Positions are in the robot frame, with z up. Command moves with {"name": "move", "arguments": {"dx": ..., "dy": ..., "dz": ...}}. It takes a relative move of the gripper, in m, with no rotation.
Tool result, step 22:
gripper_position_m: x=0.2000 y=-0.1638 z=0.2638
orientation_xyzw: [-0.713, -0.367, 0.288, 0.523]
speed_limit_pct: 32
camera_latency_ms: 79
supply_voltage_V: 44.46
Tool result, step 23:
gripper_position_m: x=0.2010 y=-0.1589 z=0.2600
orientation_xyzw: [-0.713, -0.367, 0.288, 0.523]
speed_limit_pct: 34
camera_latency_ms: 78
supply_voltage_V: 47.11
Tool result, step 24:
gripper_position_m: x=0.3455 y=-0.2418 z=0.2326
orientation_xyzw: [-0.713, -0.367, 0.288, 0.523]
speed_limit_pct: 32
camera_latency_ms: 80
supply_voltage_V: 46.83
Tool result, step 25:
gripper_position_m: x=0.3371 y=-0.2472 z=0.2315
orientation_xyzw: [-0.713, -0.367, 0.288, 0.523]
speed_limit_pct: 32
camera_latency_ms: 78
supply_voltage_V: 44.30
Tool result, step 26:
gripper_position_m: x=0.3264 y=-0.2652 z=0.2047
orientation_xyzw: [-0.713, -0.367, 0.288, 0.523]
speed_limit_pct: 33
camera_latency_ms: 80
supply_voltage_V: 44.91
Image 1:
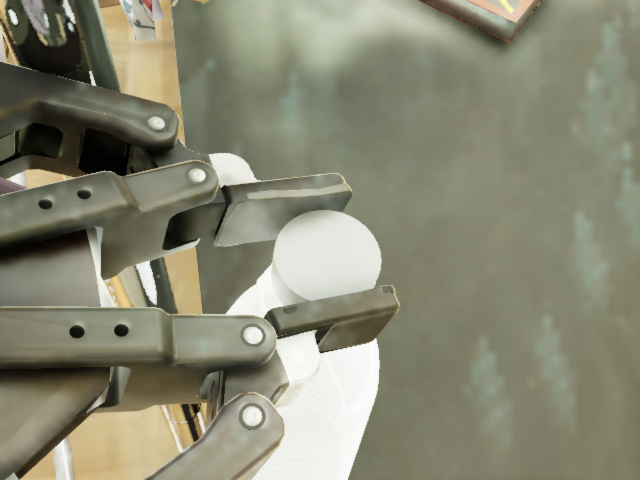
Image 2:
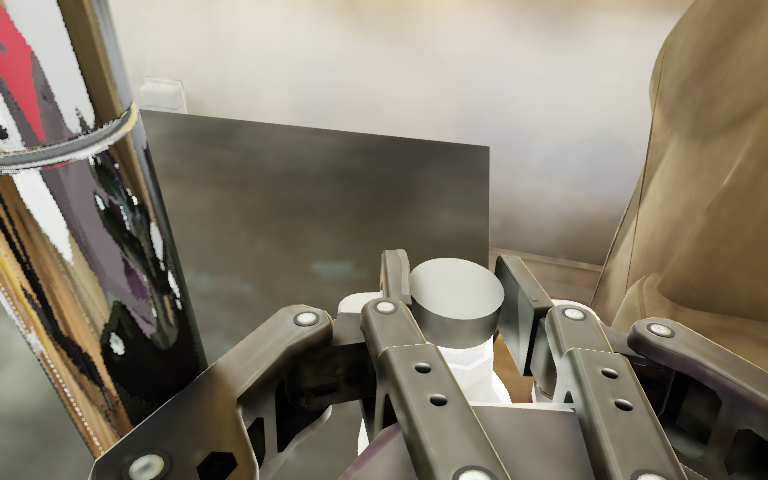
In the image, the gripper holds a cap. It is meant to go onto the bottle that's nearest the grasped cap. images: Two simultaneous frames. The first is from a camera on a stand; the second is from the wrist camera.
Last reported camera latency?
80 ms

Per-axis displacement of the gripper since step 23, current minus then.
x=0.1254 y=-0.1063 z=-0.0553

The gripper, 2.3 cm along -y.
{"name": "move", "arguments": {"dx": 0.0000, "dy": -0.0230, "dz": 0.0000}}

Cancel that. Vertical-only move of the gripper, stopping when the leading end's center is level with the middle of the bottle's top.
{"name": "move", "arguments": {"dx": 0.0000, "dy": 0.0000, "dz": -0.0024}}
